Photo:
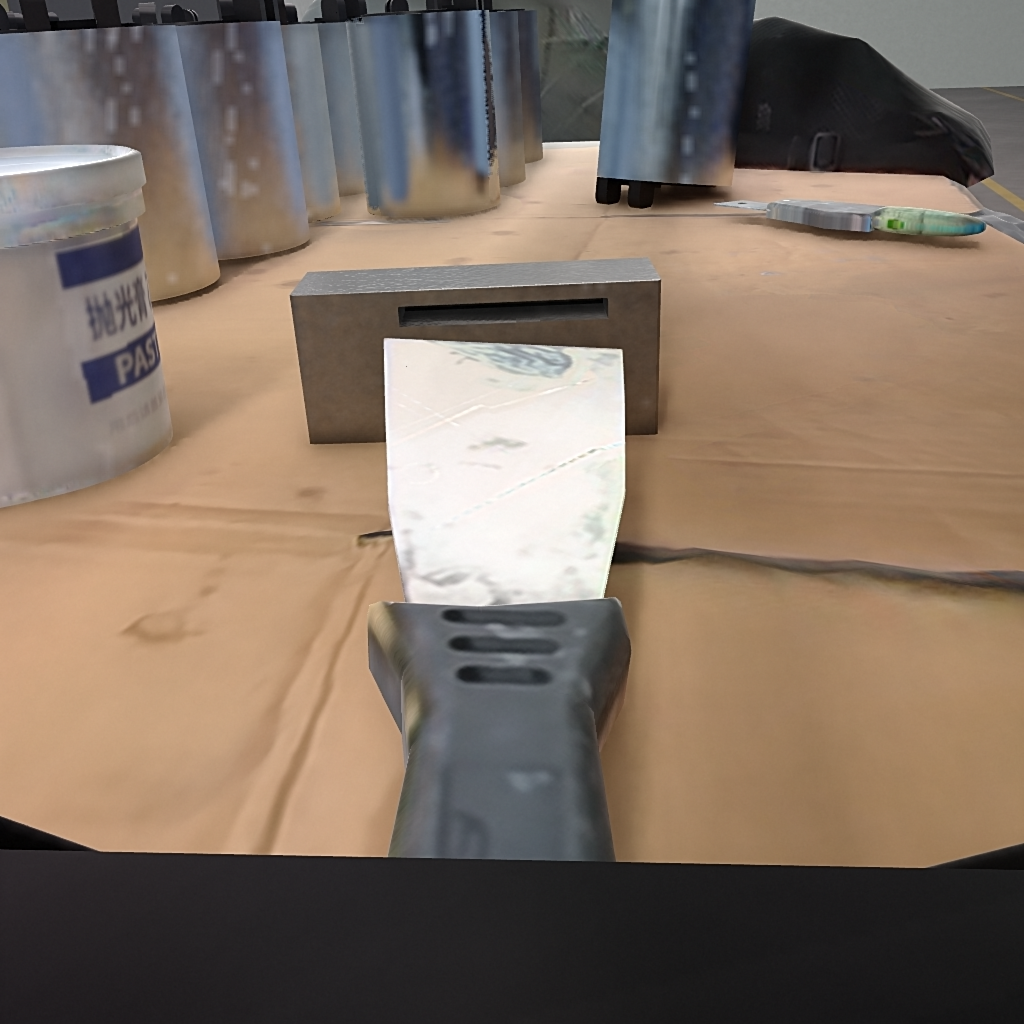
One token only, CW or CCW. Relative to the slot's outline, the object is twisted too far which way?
CW
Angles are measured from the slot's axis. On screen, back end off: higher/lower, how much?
Lower, 6.4°
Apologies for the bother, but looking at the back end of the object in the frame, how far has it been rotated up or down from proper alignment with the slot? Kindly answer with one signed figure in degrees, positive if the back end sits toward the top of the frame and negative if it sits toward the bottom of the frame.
-6.4°
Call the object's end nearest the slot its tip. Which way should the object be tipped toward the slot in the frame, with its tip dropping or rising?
dropping
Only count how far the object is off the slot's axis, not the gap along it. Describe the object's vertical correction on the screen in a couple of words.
Move it down
